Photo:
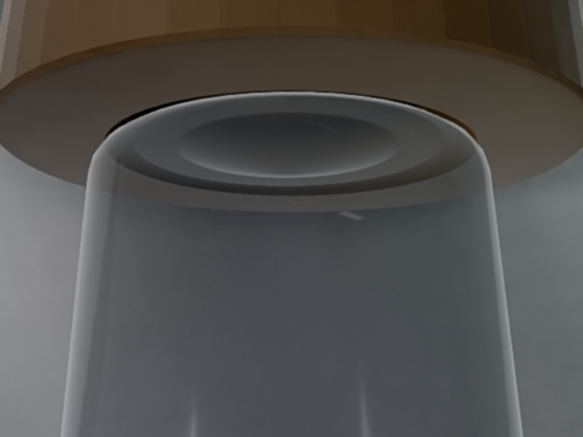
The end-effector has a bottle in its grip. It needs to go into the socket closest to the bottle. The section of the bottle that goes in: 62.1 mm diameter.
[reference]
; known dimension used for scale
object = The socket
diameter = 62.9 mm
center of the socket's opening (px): x=289, y=155
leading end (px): x=287, y=149
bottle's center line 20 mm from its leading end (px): x=288, y=276
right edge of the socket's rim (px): x=472, y=156
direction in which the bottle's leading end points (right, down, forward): [0.00, -0.93, 0.37]
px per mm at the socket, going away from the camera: 1.6
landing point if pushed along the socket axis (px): x=287, y=141
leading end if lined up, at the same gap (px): x=289, y=162
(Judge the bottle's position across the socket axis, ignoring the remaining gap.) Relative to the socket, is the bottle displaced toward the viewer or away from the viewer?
Toward the viewer
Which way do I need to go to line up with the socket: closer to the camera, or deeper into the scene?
Deeper into the scene.
